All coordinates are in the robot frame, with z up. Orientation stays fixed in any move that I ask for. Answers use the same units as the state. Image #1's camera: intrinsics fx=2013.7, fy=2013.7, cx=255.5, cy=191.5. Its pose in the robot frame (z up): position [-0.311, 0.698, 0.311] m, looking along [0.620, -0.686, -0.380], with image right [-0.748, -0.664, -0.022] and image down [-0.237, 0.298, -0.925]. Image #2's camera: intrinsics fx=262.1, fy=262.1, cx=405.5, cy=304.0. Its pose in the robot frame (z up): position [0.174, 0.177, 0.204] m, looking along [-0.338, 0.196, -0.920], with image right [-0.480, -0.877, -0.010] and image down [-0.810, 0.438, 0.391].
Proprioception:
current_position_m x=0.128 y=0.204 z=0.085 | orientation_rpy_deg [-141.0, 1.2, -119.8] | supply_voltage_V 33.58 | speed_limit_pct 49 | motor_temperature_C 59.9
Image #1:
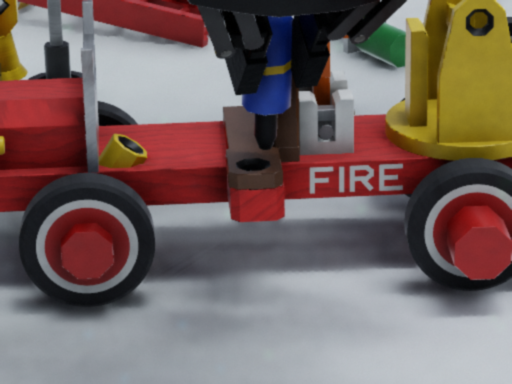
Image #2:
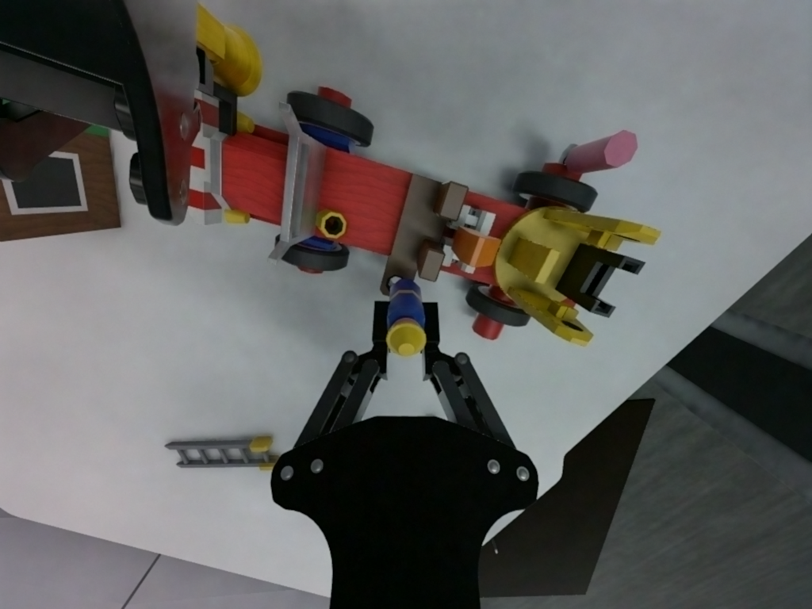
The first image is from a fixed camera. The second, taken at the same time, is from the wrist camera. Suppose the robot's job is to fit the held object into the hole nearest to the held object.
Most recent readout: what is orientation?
[-141.0, 1.2, -119.8]
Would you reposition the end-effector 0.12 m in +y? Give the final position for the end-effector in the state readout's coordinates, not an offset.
x=0.128 y=0.324 z=0.085
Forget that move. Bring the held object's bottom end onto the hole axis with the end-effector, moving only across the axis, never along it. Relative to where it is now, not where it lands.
x=0.000 y=0.007 z=0.000
